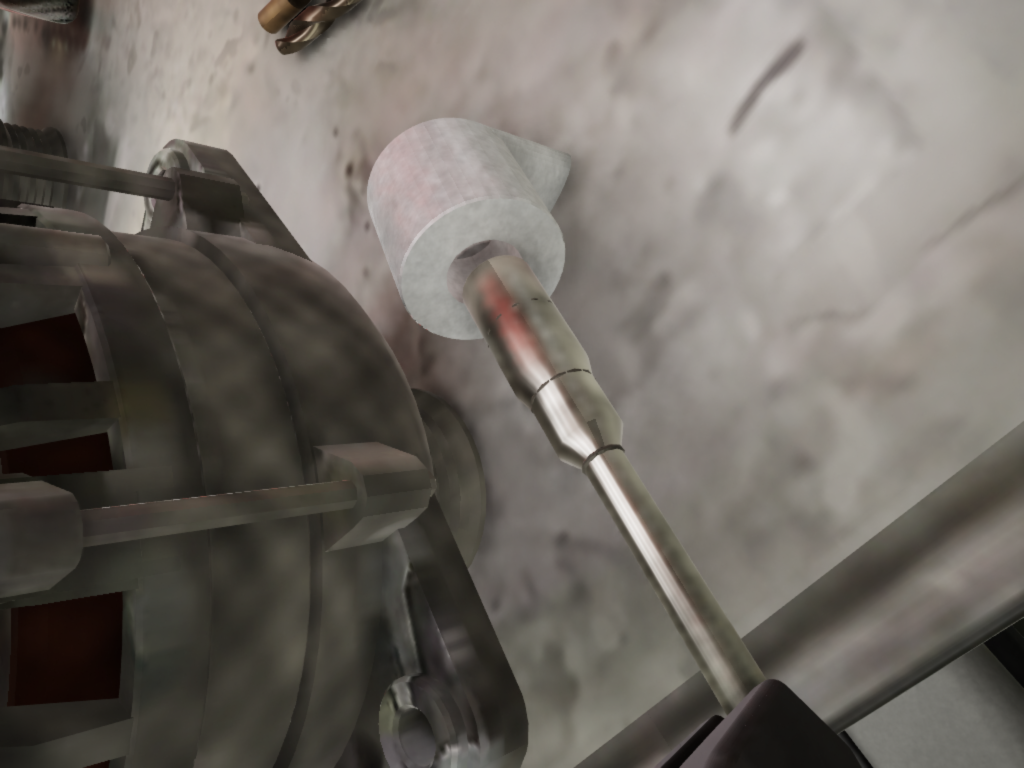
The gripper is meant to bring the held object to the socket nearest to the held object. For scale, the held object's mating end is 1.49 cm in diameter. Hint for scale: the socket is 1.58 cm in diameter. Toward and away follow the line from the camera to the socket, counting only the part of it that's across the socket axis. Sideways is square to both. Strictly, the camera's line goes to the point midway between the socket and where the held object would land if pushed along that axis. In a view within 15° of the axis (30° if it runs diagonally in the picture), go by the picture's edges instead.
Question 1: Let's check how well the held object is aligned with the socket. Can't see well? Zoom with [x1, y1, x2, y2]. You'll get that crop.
[350, 150, 690, 490]
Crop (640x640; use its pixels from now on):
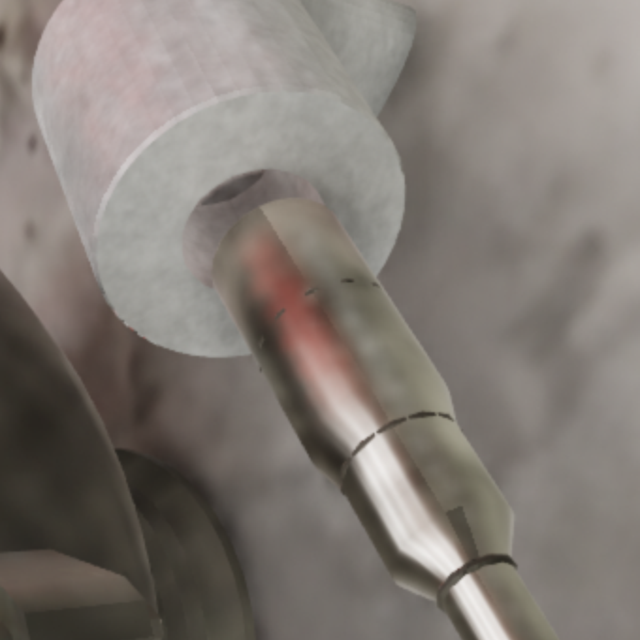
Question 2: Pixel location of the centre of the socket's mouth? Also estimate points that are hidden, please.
(254, 233)
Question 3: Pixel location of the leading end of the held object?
(273, 249)
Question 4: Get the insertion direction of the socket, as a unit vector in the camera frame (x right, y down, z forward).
[-0.32, -0.67, 0.67]
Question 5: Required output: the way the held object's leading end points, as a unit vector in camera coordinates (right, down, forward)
[-0.41, -0.72, 0.56]
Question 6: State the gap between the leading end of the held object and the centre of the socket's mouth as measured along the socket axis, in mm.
1.6 mm
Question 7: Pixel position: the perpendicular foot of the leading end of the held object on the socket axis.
(258, 242)
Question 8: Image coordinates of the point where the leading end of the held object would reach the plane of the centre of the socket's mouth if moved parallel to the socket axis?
(268, 240)
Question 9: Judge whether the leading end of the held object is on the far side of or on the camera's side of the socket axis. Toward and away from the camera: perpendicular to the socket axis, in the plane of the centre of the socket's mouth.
far side
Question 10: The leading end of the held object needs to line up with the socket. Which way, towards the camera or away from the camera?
towards
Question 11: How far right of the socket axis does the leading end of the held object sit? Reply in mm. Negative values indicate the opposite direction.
1.0
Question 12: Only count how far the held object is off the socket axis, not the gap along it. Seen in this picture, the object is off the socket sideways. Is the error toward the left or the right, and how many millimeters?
Toward the right, 1.0 mm
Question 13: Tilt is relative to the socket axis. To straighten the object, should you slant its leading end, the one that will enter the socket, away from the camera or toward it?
away
